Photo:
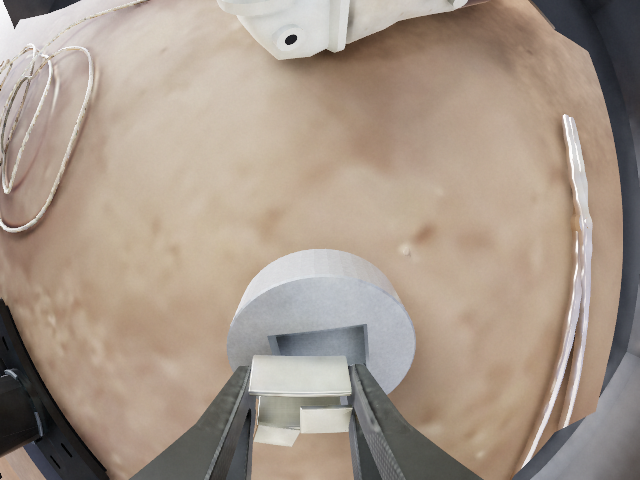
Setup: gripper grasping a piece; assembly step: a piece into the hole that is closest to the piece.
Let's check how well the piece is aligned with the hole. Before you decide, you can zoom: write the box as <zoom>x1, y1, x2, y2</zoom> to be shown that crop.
<zoom>190, 220, 440, 470</zoom>
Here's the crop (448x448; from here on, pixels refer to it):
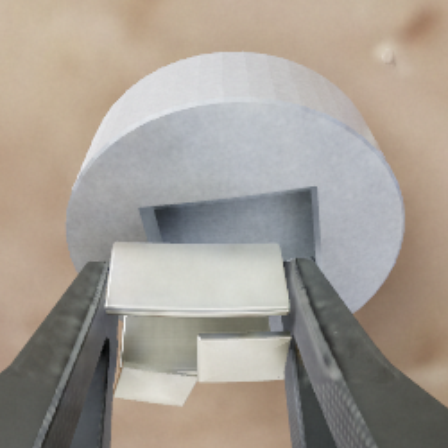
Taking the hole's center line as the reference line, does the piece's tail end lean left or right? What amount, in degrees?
Right, 2°
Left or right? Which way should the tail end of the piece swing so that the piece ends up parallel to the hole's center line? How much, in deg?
Left, 2°
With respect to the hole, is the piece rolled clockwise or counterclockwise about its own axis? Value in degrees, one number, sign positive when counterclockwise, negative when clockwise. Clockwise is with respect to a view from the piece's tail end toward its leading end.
-10
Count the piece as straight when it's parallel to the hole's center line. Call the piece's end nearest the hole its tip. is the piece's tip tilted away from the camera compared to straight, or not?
no
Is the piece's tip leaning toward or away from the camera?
It's leaning toward the camera.
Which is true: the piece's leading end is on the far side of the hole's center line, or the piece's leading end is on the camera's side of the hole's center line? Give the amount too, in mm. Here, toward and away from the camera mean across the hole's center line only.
Camera's side, 0.5 mm
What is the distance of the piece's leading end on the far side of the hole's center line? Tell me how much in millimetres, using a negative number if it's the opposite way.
-0.5
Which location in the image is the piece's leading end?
x=196, y=275
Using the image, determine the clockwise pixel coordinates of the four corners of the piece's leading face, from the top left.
x=114, y=236, x=278, y=237, x=266, y=304, x=125, y=304
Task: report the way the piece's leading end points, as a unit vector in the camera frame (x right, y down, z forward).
[-0.06, -0.45, 0.89]
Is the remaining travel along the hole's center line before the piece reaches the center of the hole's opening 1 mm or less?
No
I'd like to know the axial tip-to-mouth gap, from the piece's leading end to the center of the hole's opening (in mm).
7.5 mm
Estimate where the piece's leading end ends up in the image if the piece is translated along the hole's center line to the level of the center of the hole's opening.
x=197, y=252
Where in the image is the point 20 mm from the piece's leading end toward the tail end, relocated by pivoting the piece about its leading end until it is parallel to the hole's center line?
x=193, y=348
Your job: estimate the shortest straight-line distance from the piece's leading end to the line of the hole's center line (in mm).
8.8 mm
